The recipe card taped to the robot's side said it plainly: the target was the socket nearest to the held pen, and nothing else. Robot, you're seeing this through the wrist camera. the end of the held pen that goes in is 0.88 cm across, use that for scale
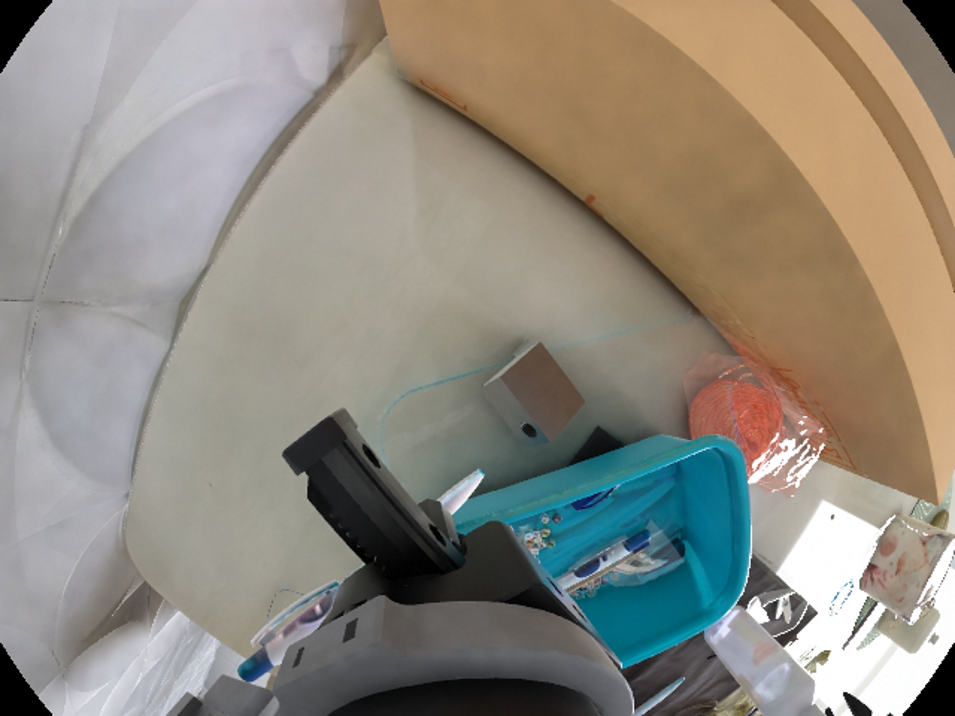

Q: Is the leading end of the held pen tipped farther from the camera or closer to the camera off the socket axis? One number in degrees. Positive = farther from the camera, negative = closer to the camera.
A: -2

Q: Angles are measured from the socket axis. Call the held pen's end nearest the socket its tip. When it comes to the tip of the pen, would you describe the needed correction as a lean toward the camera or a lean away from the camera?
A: Away

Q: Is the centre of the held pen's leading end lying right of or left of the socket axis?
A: left
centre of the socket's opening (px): [528, 430]
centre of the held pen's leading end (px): [482, 471]
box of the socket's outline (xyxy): [520, 422, 536, 437]
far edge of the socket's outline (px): [525, 433]
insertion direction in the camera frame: [0.67, -0.53, 0.52]
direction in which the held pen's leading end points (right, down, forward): [0.68, -0.54, 0.50]
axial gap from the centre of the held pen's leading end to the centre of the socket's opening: 34 mm
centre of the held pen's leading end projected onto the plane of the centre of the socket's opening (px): [528, 425]
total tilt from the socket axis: 2°
